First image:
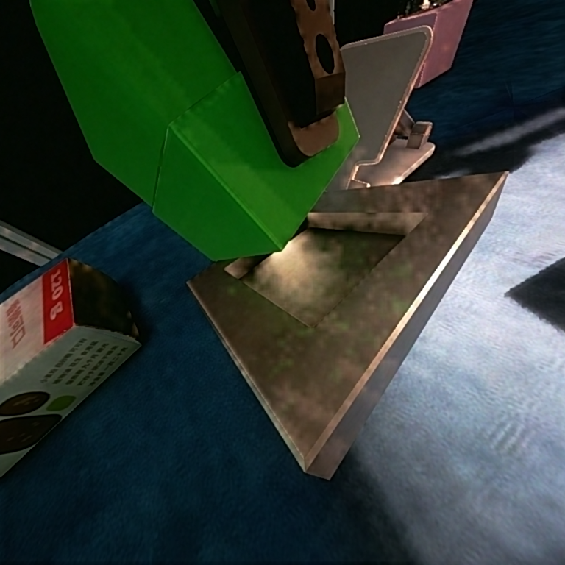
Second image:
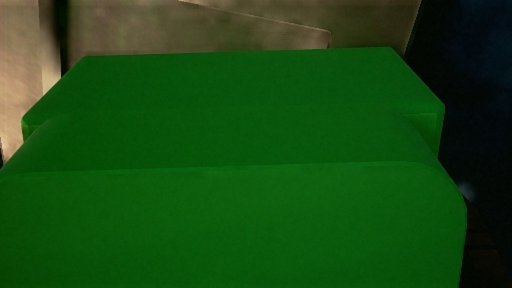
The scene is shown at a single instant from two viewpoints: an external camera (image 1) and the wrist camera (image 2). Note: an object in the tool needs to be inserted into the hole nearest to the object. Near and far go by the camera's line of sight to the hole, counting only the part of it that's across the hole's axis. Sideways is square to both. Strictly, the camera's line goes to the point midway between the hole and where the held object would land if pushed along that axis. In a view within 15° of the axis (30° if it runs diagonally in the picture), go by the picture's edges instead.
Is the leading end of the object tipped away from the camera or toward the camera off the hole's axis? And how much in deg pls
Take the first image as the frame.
away, 1.1°
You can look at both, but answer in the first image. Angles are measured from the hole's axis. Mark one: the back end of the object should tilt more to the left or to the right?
right
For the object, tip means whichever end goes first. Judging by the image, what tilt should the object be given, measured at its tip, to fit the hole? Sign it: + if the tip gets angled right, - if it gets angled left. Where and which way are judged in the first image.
-16.8°
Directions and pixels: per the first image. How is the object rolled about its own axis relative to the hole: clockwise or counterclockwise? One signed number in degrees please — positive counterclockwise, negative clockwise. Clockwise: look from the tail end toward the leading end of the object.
10.3
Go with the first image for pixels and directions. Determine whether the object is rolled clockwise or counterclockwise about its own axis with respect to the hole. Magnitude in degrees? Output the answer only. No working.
counterclockwise, 10.3°
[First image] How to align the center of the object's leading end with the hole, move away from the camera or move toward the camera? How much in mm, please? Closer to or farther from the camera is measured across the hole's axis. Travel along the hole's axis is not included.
toward, 18.2 mm
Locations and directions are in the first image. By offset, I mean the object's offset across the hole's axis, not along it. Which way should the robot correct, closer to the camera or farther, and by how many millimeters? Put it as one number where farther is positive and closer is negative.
-18.2 mm
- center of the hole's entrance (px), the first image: (307, 246)
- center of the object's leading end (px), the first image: (273, 211)
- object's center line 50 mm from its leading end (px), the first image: (181, 94)
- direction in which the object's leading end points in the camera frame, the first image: [0.61, 0.59, 0.53]
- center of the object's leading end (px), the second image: (235, 183)
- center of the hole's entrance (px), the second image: (169, 119)
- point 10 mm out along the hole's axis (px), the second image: (157, 142)
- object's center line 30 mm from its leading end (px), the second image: (232, 259)
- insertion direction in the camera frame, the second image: [0.17, -0.58, 0.79]
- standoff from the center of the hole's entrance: 15.1 mm
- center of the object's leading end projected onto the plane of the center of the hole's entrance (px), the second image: (247, 145)
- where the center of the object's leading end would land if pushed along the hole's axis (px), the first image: (284, 238)
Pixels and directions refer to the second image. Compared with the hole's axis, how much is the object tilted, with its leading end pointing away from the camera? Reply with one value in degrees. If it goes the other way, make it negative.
16.0
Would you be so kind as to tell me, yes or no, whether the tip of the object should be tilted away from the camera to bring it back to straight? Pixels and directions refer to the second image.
No
